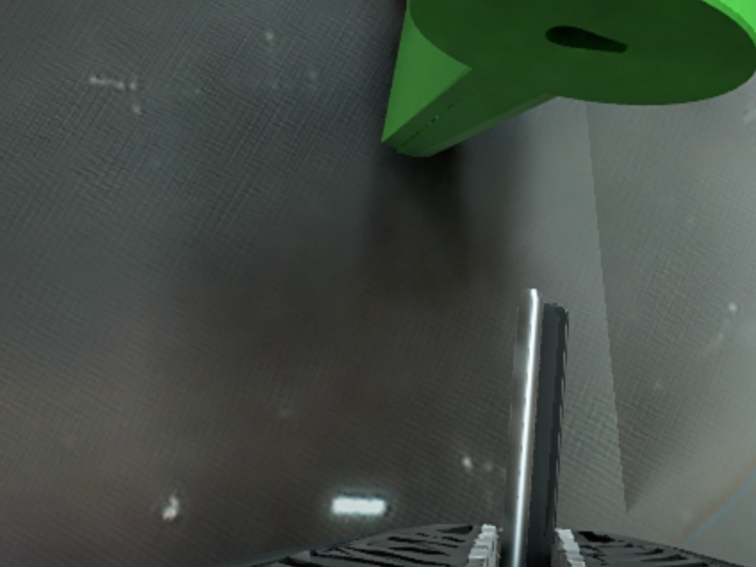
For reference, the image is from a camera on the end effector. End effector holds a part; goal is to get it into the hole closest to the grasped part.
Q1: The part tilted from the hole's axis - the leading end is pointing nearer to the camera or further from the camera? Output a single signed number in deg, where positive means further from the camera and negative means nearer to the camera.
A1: 1
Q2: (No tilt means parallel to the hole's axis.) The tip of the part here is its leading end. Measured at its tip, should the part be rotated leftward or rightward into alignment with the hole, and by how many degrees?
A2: Rightward, 5°
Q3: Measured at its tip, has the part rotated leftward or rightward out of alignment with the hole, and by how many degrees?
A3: Leftward, 5°
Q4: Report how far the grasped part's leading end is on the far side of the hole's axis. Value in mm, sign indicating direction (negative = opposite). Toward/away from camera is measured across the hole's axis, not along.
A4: 1.6
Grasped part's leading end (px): x=544, y=292
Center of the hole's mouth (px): x=584, y=42
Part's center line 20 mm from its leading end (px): x=529, y=501
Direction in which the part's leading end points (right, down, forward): [0.05, -0.98, 0.21]
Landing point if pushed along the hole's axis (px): x=582, y=47
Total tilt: 5°
